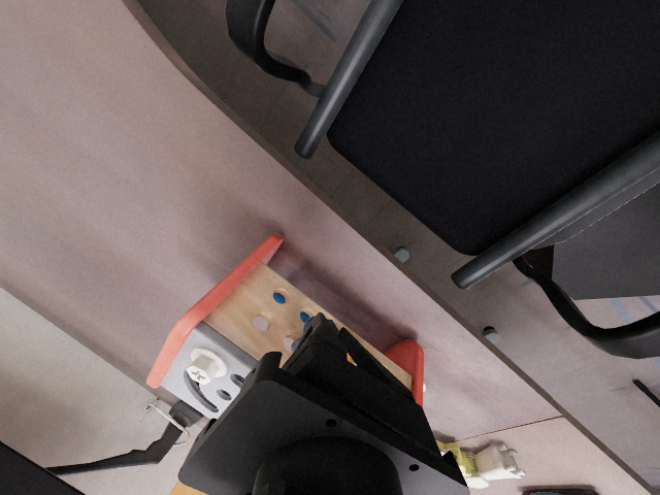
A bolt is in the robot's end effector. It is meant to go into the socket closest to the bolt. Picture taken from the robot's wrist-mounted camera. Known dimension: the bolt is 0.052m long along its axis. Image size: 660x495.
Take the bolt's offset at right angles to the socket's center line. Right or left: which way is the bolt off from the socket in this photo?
It's off to the right.
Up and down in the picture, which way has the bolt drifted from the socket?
Down
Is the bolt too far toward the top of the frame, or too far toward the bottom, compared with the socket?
Too far toward the bottom
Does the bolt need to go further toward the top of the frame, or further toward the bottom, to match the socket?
Further toward the top
